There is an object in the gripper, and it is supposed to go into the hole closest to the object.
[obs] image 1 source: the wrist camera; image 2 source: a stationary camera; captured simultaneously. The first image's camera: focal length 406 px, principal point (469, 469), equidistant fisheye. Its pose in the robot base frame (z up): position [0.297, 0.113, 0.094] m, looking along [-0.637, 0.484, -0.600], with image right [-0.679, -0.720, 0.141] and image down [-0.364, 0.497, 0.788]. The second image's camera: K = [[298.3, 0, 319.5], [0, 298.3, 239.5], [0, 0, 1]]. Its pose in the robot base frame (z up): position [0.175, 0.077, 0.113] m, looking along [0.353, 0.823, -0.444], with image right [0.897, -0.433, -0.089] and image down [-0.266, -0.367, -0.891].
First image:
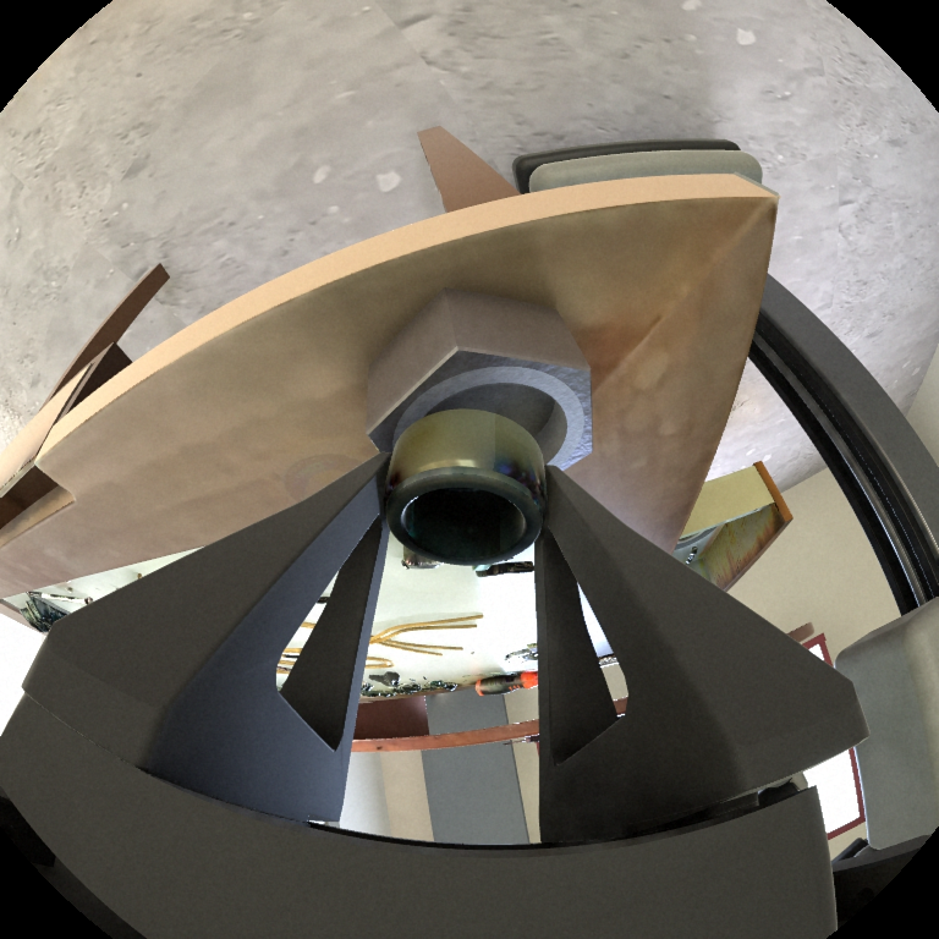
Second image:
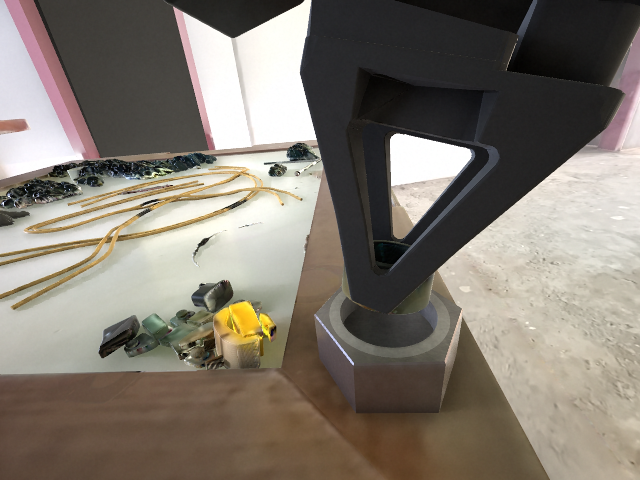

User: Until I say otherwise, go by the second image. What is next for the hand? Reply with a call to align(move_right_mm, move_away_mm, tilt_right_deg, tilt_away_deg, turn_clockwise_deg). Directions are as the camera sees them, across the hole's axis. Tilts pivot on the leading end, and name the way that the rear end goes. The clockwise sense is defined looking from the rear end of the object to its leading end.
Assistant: align(1.3, -6.4, -7, -10, 0)
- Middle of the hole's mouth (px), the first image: (491, 443)
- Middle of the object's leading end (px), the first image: (467, 465)
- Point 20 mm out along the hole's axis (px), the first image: (507, 515)
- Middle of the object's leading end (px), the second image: (384, 292)
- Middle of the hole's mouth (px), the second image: (387, 311)
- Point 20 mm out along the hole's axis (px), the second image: (387, 268)
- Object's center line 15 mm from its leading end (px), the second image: (389, 259)
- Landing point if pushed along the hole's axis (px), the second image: (383, 301)
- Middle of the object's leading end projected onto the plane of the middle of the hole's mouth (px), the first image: (465, 451)
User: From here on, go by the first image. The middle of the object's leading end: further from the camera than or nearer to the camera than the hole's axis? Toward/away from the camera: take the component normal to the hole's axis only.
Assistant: Further
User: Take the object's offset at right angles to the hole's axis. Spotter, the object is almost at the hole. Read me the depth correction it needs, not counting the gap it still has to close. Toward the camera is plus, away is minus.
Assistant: +1.1 mm
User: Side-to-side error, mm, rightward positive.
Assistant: -6.4 mm
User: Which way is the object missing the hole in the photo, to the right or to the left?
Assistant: It's missing it to the left.
